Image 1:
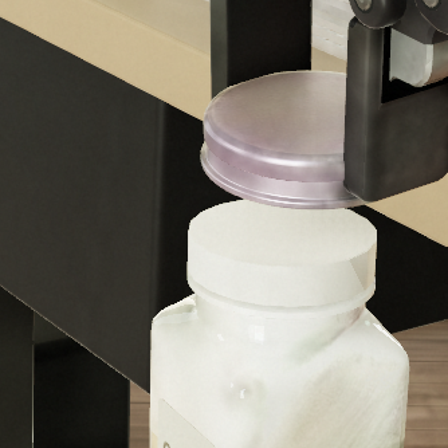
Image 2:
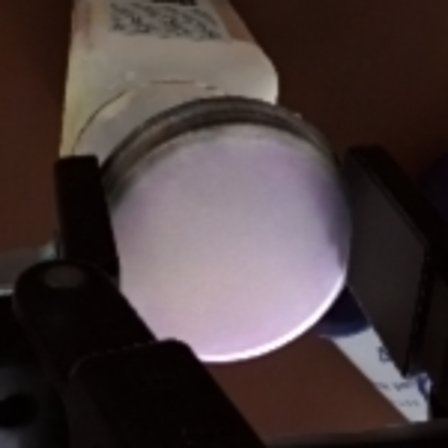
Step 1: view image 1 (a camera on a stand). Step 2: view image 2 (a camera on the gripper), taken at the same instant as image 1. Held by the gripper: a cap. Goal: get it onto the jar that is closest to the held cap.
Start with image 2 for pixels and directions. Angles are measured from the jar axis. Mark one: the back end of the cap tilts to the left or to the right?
right

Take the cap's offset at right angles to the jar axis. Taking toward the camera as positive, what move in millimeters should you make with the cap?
-1 mm

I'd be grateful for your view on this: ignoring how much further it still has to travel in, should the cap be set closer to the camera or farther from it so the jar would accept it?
farther

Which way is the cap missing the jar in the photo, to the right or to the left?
It's missing it to the right.

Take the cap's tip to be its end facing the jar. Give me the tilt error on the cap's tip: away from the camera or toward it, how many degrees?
Toward the camera, 6°
